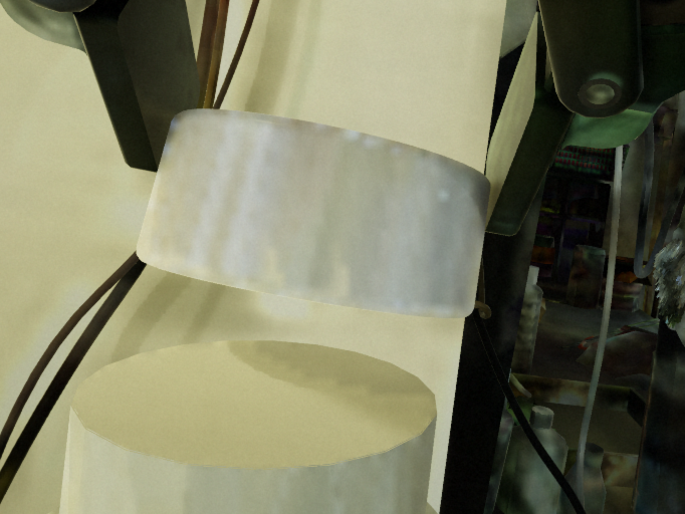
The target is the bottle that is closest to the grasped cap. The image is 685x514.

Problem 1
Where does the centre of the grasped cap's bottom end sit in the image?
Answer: [310, 288]

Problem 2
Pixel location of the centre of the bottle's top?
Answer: [266, 388]

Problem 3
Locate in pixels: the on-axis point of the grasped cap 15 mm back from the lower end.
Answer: [327, 210]

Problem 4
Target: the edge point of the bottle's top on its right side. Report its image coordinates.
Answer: [435, 395]

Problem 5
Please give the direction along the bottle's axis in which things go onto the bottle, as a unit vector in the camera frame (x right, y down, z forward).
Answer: [-0.12, 0.99, 0.02]

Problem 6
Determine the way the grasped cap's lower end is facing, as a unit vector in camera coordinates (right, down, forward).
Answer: [-0.18, 0.97, -0.14]

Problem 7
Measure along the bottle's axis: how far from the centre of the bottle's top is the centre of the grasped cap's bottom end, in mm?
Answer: 13.2 mm

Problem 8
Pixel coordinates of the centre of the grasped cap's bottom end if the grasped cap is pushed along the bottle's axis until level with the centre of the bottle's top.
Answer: [303, 357]

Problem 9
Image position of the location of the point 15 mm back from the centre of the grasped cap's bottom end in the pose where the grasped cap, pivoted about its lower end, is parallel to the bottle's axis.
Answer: [319, 209]

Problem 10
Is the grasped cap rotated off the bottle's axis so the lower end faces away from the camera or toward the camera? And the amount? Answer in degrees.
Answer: toward, 8 deg

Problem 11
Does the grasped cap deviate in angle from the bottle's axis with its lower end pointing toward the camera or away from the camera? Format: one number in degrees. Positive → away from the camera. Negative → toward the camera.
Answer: -8

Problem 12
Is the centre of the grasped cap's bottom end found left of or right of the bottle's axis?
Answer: right

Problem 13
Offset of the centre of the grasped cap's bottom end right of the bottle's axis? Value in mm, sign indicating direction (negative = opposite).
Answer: 5.5

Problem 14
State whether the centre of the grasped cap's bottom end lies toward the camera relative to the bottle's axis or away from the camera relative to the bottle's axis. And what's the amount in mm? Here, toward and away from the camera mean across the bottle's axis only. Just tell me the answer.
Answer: away, 17.3 mm

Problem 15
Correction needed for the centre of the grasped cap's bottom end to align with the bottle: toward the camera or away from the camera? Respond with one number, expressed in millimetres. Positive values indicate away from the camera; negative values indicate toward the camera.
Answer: -17.3

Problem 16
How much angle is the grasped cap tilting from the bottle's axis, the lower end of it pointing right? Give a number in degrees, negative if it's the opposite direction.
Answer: -6

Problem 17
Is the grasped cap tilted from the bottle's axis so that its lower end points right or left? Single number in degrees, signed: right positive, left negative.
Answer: -6

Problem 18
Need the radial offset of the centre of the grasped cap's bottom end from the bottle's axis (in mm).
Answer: 18.2 mm
